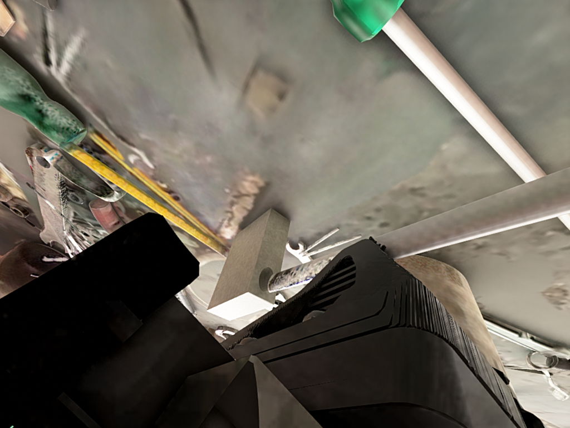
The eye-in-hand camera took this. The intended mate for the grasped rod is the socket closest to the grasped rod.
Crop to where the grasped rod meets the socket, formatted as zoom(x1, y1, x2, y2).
zoom(220, 230, 320, 330)
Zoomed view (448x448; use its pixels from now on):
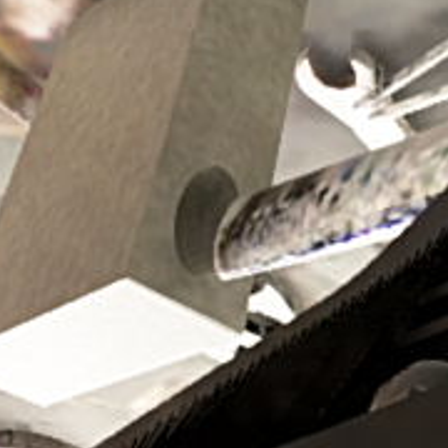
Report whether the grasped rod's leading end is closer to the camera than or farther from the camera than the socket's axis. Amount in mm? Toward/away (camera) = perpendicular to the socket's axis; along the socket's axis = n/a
farther, 2 mm
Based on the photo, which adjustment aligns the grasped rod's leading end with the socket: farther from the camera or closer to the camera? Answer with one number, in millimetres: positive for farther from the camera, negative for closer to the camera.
-2
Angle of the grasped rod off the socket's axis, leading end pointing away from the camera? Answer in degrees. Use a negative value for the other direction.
+6
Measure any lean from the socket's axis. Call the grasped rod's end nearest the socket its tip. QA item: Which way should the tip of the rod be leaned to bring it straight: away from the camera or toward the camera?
The tip should be leaned 6° toward the camera.
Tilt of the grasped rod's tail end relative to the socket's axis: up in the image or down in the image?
down
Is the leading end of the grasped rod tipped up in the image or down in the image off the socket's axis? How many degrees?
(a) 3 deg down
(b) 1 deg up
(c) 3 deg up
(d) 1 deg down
c
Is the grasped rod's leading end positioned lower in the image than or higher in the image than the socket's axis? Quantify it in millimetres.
lower, 4 mm
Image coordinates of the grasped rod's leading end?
x=232, y=238
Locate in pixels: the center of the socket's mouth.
x=208, y=219
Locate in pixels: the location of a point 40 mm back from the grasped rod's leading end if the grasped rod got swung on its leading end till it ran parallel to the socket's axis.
x=421, y=154
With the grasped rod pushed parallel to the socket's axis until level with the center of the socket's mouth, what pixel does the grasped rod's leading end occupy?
x=227, y=240
